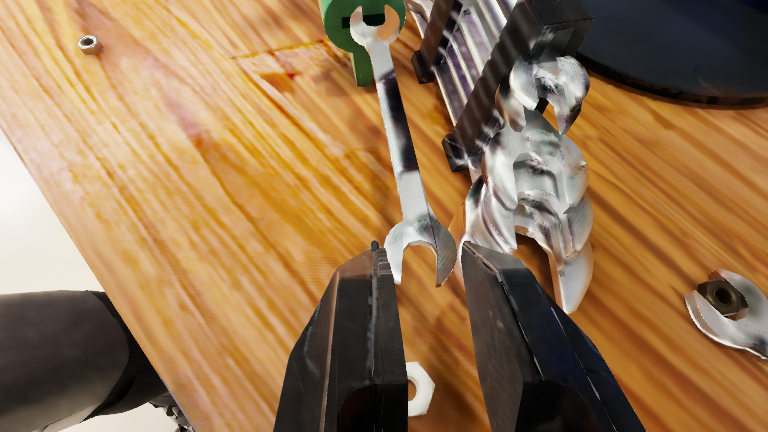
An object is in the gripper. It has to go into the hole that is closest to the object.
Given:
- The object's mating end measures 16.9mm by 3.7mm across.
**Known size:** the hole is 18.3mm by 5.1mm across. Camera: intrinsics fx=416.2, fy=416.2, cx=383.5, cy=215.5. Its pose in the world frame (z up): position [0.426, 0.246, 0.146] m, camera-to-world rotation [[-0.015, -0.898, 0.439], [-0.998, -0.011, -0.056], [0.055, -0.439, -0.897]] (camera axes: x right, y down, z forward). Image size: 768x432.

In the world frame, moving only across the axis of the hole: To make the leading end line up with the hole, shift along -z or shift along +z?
-z
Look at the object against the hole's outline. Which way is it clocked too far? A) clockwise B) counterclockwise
B
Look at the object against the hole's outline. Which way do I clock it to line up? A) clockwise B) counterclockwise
A
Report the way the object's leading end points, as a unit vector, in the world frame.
[0.99, 0.14, 0.03]
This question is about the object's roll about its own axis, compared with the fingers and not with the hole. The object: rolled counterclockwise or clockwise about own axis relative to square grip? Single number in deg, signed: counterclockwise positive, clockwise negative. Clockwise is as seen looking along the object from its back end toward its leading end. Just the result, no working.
+1
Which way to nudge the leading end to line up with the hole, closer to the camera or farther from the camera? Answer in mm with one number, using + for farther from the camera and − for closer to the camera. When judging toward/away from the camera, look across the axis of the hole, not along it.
+11
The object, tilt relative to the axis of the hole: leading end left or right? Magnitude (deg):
right, 3°
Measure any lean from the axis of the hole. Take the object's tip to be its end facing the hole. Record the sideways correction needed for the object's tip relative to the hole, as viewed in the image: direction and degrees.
Left, 3°
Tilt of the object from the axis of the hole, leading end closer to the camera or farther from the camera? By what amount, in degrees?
closer, 1°
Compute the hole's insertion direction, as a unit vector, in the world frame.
[0.98, 0.19, 0.00]
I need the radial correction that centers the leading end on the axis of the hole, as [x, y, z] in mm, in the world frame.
[-0.1, 0.6, -11.1]
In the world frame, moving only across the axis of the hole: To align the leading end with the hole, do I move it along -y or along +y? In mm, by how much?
+y, 1 mm
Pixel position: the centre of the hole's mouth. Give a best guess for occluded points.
(365, 20)
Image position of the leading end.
(372, 9)
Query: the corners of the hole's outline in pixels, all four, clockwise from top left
(341, 17), (389, 12), (388, 24), (342, 28)
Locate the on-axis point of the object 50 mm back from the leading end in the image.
(395, 125)
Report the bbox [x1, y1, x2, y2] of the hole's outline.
[341, 12, 389, 28]
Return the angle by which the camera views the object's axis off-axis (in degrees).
40°
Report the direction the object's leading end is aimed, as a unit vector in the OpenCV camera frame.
[-0.16, -0.90, 0.40]
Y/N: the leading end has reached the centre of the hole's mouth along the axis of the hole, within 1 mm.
no
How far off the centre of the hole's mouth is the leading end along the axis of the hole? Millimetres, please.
8 mm
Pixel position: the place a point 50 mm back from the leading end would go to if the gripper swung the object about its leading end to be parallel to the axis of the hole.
(404, 121)
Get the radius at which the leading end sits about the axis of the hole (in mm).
11 mm
